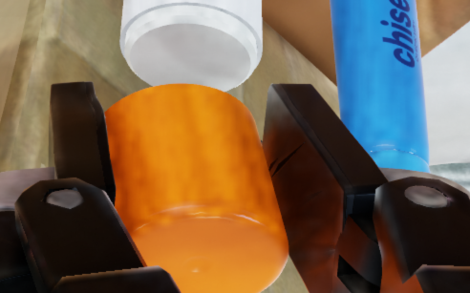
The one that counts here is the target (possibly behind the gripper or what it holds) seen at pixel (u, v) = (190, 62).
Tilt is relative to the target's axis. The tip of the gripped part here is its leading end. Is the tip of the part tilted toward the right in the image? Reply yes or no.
no
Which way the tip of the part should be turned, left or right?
It should be turned to the right.
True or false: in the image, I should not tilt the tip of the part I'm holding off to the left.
True
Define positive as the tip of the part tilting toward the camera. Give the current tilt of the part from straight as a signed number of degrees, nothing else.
-8
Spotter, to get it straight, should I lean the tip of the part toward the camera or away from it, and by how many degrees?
Toward the camera, 8°
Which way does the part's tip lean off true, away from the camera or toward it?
Away
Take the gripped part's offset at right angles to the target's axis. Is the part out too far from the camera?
Yes
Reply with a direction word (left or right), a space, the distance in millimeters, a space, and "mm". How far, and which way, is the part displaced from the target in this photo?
left 2.2 mm
